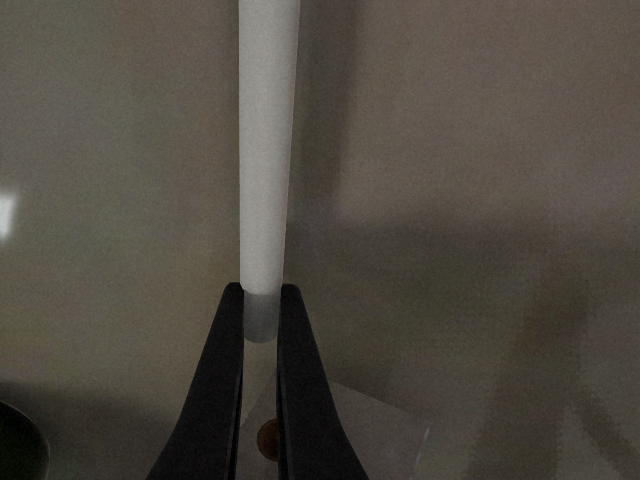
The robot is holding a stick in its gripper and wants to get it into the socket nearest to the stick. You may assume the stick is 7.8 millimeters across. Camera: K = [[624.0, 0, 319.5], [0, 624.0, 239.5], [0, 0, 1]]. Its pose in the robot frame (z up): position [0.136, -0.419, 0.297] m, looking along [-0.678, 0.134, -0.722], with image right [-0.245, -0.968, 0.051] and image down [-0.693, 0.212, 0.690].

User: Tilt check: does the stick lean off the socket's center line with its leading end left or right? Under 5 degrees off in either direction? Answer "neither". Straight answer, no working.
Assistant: neither

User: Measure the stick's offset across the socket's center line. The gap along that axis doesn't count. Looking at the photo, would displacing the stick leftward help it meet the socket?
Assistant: No

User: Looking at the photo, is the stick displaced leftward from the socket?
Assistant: Yes

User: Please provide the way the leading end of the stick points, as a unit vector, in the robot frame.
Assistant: [-0.95, 0.33, 0.00]

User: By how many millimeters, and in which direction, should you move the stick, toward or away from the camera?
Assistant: 3 mm toward the camera

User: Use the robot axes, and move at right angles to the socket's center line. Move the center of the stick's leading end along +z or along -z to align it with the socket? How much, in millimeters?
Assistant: 3 mm +z

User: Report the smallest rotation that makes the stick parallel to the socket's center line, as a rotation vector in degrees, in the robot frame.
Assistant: [0, 0, 1]

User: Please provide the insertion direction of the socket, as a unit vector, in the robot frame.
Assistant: [-0.95, 0.32, 0.00]

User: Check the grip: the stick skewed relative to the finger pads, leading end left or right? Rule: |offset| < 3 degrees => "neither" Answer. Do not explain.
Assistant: neither
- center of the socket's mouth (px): (280, 439)
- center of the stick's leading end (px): (259, 329)
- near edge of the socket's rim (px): (280, 458)
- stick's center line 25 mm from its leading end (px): (262, 241)
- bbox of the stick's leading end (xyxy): [240, 314, 279, 345]
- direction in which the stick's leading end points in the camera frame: [-0.08, 0.72, 0.69]
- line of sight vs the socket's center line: 28.8 degrees
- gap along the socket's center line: 38 mm
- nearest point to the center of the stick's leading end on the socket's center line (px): (286, 342)
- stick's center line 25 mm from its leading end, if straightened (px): (261, 241)
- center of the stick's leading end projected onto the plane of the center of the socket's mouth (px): (258, 427)
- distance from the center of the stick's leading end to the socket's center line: 6 mm
